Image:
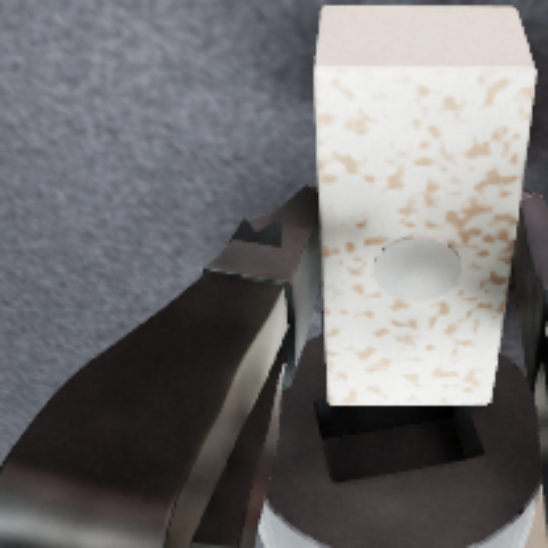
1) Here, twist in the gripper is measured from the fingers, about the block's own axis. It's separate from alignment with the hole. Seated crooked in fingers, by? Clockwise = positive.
-5°
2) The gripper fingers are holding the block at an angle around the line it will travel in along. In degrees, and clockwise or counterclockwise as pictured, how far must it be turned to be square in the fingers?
5 degrees, clockwise
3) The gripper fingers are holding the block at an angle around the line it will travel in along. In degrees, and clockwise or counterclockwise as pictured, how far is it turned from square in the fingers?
5 degrees, counterclockwise
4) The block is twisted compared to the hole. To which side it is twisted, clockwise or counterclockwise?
Clockwise
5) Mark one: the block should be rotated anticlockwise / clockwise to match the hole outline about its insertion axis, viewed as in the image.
anticlockwise
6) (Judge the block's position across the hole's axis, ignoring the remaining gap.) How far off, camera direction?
2.8 mm too close to the camera.
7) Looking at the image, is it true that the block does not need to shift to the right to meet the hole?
Yes
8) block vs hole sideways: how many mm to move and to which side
1.7 mm, left
